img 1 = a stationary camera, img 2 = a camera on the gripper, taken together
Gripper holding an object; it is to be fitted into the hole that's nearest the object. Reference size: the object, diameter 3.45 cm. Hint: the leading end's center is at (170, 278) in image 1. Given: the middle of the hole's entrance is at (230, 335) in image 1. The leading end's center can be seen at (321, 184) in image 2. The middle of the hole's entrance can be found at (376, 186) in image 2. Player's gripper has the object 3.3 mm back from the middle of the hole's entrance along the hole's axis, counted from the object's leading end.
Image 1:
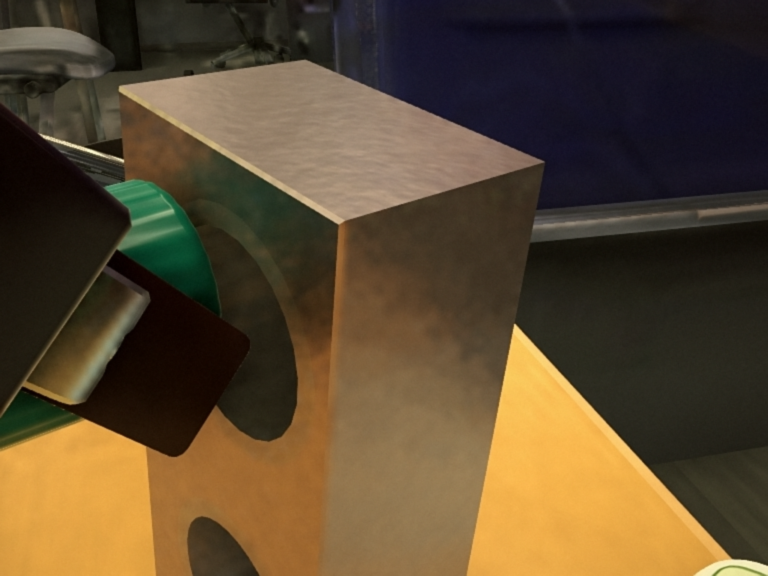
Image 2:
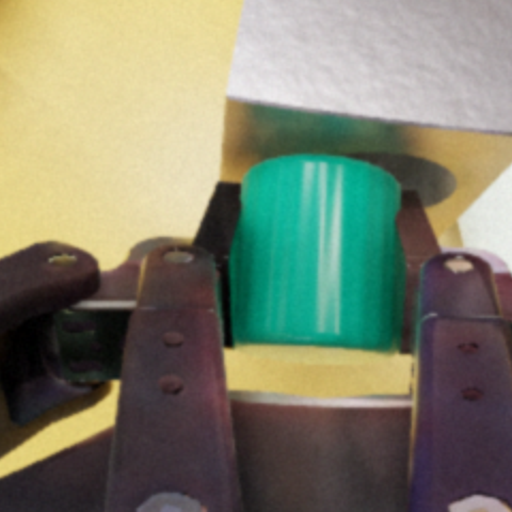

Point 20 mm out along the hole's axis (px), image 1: (116, 376)
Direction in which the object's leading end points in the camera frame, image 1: [0.74, -0.29, 0.61]
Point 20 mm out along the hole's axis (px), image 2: (374, 268)
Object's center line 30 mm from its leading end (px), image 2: (314, 317)
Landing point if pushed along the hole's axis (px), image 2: (322, 170)
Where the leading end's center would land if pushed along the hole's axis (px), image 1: (188, 273)
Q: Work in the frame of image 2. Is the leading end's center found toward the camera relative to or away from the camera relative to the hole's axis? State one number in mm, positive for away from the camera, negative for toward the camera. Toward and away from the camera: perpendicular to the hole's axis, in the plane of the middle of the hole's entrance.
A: -7.7
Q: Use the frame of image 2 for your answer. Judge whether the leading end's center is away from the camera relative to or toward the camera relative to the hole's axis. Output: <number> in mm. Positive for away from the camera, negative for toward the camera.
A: -7.7
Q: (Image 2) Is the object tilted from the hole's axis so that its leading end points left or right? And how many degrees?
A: Left, 1 degree
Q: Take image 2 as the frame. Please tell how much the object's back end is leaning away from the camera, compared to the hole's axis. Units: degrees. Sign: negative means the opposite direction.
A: 0
